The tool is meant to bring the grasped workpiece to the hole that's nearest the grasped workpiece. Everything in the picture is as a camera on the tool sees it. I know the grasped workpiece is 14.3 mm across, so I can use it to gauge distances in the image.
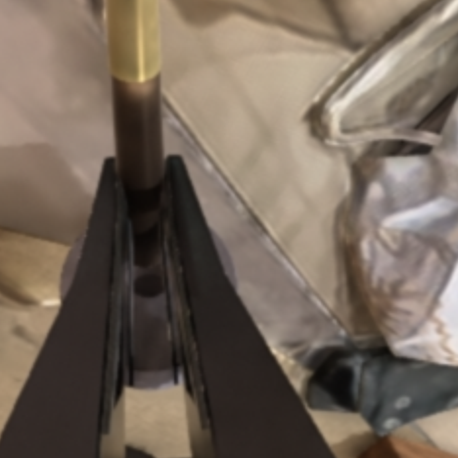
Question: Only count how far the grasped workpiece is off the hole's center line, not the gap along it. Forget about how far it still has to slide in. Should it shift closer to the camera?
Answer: Yes

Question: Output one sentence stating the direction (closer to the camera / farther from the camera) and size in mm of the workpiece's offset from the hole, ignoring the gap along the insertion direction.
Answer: The workpiece is 5.4 mm farther from the camera.
